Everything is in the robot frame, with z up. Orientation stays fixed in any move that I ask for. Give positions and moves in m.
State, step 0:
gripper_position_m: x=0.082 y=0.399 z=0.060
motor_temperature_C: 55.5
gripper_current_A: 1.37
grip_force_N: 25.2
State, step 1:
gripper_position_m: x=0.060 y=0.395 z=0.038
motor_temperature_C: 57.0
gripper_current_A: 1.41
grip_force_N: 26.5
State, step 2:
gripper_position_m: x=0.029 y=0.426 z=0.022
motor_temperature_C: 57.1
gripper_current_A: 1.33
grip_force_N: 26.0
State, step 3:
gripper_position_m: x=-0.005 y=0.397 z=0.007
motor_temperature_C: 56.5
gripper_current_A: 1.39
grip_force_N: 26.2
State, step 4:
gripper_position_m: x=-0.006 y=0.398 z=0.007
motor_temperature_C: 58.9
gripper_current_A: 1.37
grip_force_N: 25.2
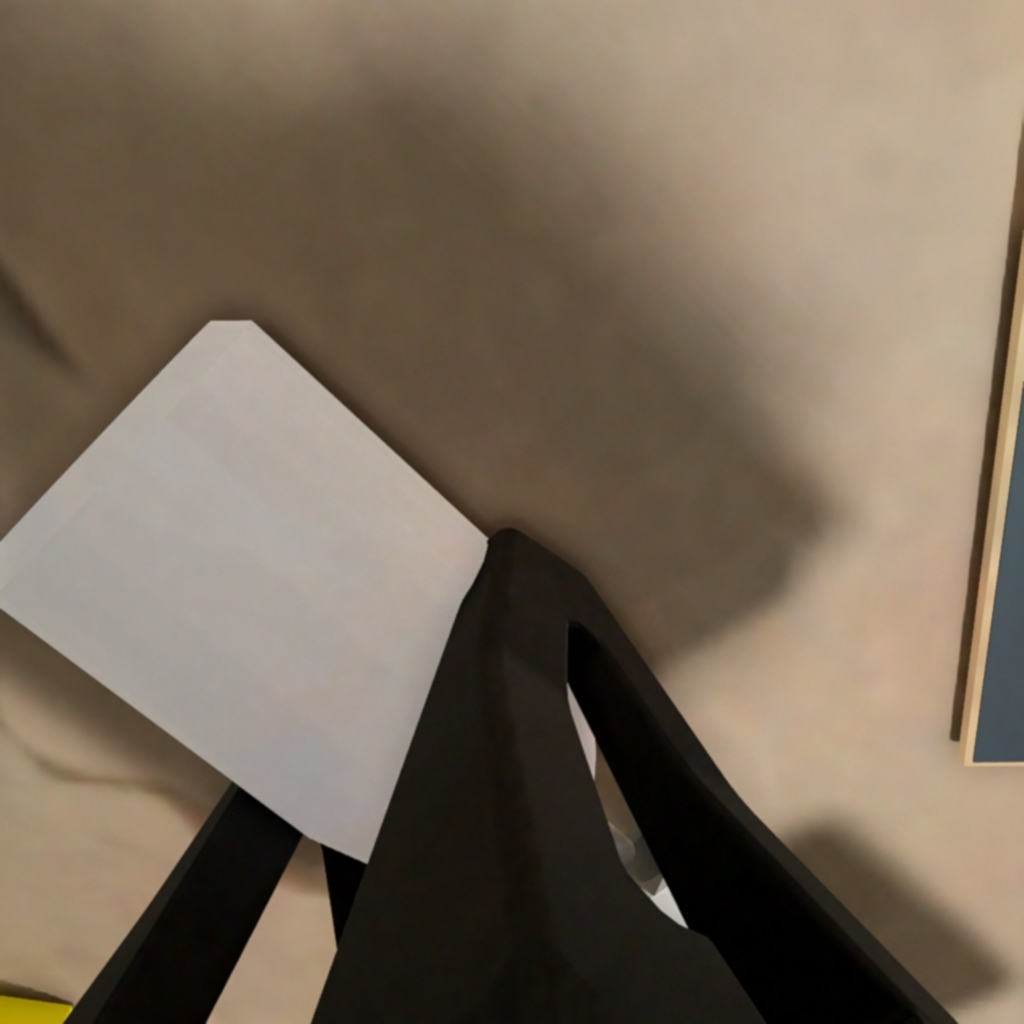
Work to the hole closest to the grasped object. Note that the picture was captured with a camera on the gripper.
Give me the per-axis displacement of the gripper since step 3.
x=-0.001 y=0.001 z=0.000
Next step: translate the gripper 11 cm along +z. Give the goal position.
x=-0.006 y=0.398 z=0.117
